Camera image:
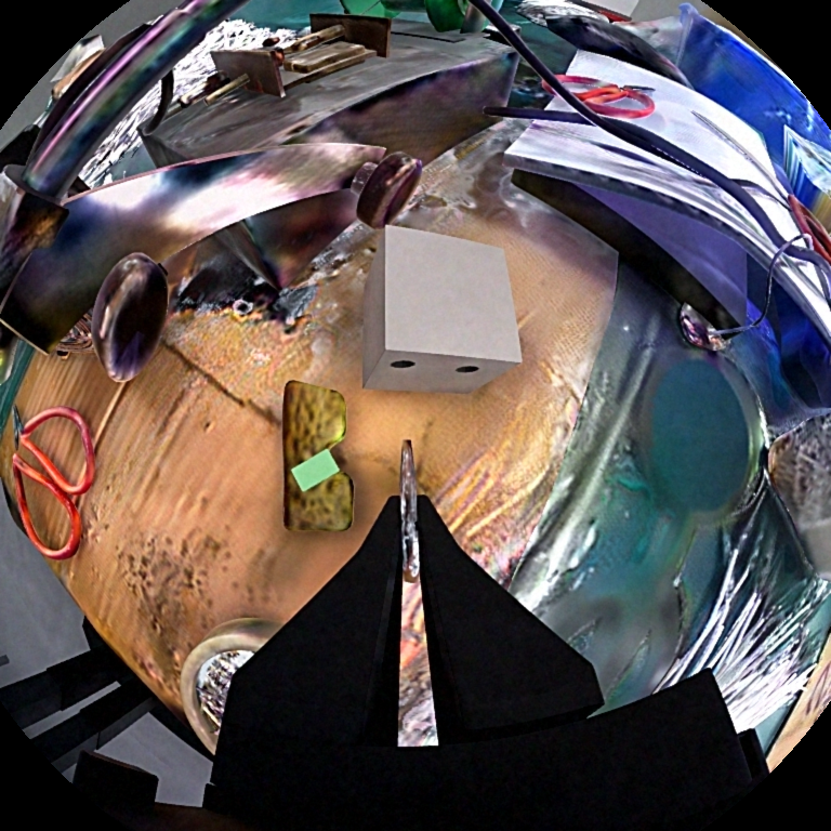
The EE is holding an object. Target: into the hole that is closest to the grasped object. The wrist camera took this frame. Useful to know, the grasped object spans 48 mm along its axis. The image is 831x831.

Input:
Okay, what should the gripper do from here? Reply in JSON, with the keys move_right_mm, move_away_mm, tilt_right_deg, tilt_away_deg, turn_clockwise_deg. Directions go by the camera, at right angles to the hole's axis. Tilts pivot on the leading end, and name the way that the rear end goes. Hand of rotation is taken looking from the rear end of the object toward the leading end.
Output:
{"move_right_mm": -0.5, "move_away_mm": -2.8, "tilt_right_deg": 0, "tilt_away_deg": -14, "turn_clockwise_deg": 0}
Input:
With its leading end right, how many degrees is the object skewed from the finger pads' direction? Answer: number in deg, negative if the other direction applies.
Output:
0
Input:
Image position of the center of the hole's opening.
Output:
(402, 364)
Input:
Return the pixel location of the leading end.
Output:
(406, 439)
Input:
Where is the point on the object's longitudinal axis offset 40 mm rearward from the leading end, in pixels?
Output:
(410, 558)
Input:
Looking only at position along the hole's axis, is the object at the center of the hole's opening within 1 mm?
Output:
No
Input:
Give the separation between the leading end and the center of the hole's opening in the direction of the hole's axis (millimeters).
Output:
23 mm
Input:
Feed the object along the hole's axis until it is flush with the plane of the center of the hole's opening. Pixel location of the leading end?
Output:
(404, 367)
